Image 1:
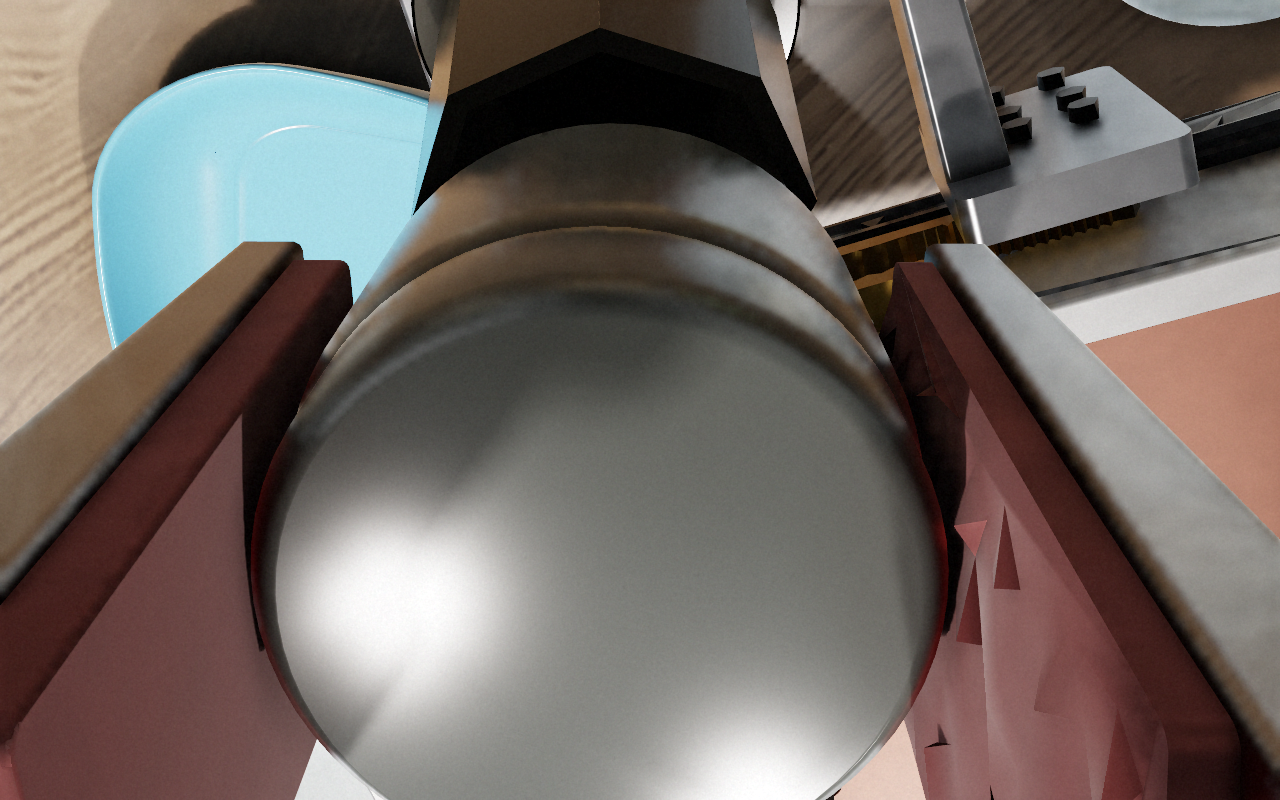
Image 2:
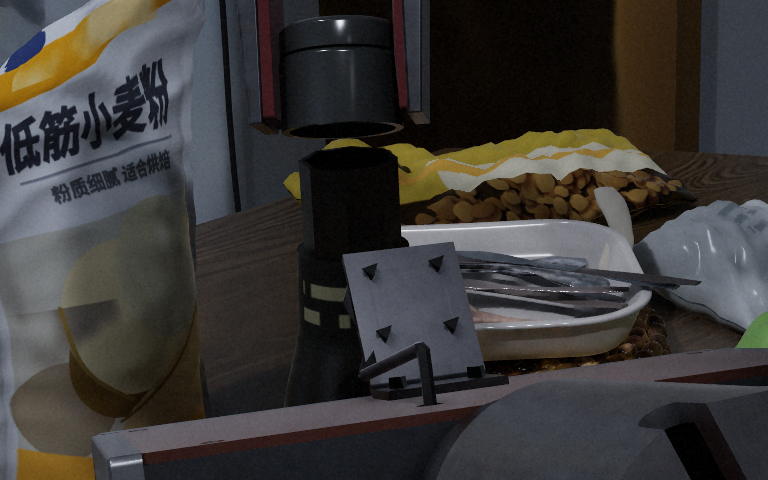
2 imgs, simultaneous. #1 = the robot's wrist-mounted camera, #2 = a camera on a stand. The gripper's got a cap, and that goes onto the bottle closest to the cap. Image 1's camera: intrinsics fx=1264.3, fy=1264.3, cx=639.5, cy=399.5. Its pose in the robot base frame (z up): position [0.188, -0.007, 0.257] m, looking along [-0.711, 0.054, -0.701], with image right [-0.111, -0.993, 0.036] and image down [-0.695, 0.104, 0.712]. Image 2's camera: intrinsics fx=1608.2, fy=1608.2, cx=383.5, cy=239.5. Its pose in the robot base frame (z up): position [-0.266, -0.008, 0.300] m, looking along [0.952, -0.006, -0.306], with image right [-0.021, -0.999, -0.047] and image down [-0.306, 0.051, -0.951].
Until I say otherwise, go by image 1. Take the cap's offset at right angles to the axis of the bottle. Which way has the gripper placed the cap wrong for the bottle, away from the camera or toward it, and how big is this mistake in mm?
Away from the camera, 5.8 mm.
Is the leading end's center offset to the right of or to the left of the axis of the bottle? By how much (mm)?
left, 0.3 mm
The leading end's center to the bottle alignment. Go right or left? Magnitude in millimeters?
right, 0.3 mm
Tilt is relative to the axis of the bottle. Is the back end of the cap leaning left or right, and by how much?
Left, 2°
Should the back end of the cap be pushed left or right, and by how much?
Right, 2°
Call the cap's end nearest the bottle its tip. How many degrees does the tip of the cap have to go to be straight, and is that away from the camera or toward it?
22°, toward the camera
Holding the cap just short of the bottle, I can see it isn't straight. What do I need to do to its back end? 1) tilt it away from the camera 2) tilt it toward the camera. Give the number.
1
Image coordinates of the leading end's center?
x=615, y=375
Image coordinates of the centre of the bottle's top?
x=613, y=212
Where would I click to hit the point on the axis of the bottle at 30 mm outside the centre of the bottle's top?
x=627, y=600
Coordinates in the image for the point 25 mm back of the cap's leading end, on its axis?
x=599, y=594
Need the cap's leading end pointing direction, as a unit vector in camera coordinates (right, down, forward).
[0.01, -0.40, 0.92]
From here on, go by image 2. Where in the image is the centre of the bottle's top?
x=348, y=158
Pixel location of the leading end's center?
x=342, y=130
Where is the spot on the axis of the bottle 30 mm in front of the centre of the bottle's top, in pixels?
x=341, y=44
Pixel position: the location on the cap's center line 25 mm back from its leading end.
x=337, y=34
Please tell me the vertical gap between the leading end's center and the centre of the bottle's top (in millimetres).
8.9 mm
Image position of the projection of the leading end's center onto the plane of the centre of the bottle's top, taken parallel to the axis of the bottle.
x=344, y=164
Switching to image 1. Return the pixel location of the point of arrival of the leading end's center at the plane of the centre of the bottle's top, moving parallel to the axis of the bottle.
x=612, y=282
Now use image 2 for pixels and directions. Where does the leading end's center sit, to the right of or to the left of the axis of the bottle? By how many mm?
left, 0.9 mm
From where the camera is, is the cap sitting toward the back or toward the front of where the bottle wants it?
front
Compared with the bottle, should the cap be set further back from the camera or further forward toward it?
Further back
